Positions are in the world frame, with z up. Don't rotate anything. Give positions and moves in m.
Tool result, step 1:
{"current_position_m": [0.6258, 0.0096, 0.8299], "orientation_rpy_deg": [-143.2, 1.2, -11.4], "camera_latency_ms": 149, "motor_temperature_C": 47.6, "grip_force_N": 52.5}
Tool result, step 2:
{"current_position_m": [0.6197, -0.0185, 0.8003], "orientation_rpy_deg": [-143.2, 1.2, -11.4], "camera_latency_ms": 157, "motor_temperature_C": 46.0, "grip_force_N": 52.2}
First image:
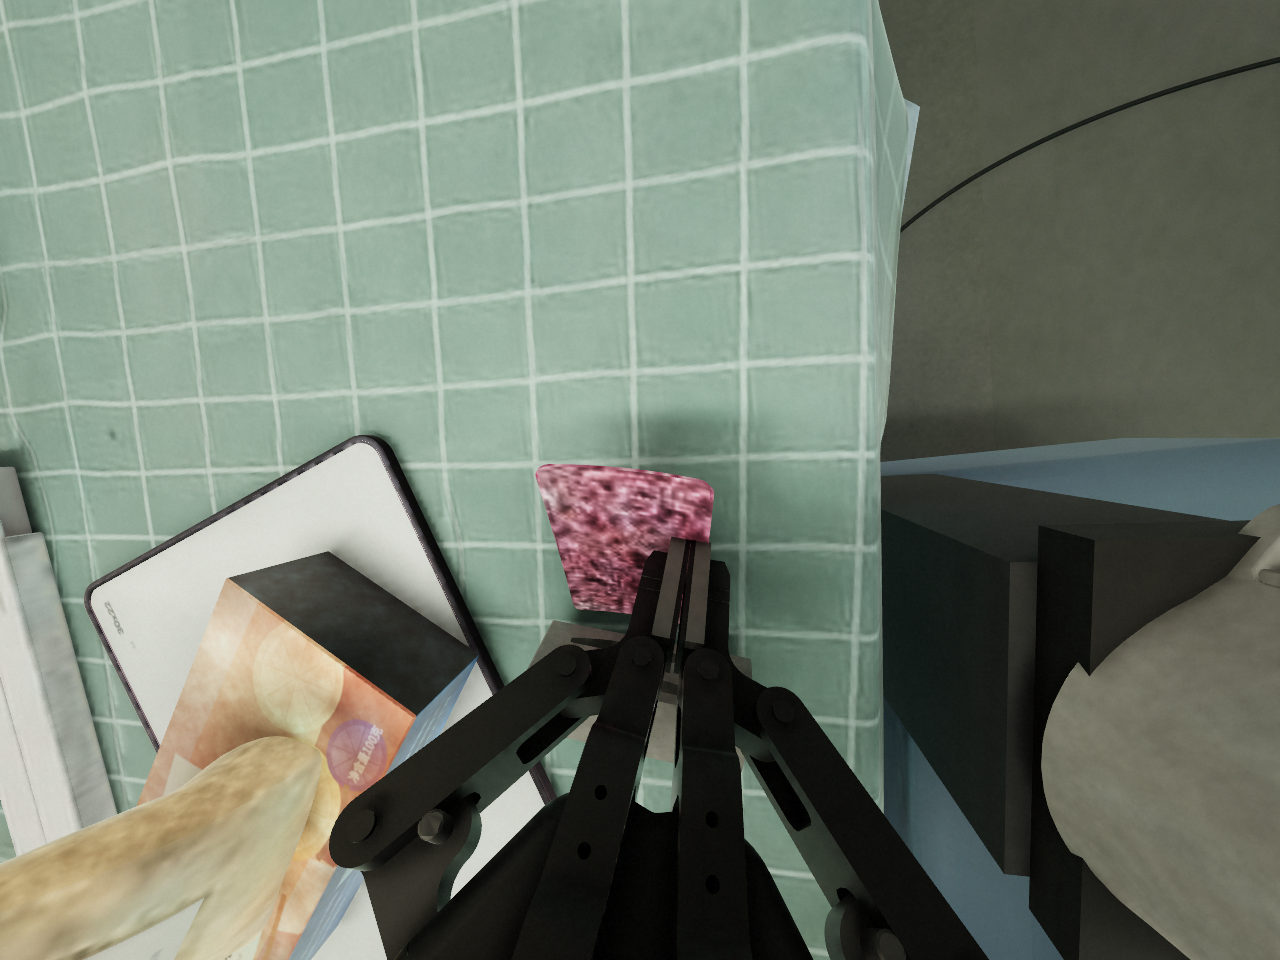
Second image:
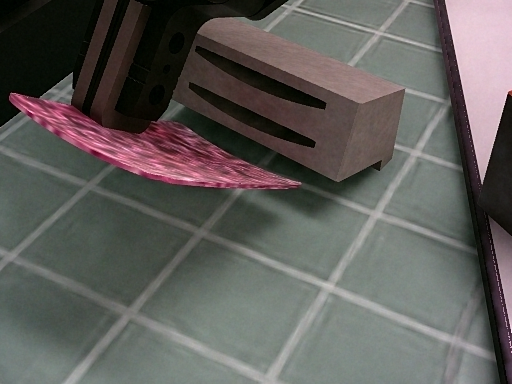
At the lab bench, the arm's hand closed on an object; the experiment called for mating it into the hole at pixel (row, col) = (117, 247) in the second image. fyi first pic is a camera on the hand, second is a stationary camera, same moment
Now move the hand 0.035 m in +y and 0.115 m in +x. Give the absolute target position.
[0.7347, 0.0165, 0.8003]
